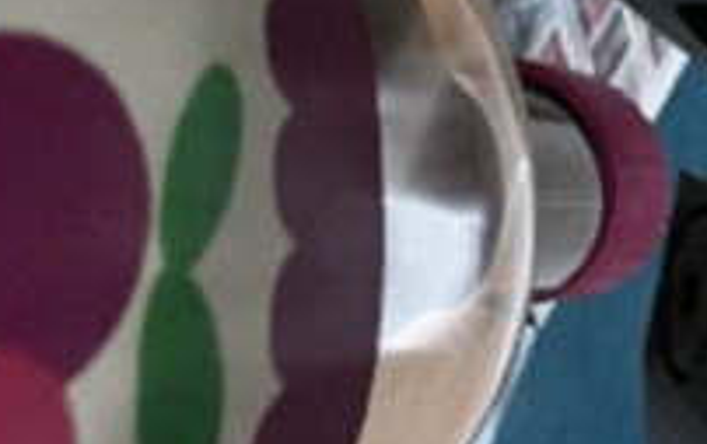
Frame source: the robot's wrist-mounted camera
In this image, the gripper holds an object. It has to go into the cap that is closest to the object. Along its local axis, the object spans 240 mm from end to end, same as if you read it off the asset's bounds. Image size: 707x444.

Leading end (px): (503, 191)
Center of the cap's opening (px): (501, 177)
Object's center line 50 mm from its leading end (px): (257, 192)
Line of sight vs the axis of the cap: 28°
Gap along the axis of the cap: 0.0041 m
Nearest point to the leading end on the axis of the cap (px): (486, 176)
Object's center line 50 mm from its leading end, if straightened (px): (239, 192)
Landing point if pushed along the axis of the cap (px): (518, 191)
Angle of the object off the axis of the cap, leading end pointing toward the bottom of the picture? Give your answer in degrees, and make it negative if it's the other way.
0
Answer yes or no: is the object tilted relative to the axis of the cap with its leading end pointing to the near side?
No
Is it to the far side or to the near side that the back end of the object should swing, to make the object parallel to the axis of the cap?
Far side
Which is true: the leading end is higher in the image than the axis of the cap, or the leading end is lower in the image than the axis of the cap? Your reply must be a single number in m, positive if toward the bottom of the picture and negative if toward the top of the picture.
0.0017
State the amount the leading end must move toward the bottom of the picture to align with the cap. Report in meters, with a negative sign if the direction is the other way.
-0.0017
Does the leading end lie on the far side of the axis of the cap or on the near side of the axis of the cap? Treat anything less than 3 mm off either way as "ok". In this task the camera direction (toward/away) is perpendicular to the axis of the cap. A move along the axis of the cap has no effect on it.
ok
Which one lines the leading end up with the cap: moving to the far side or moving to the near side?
Far side
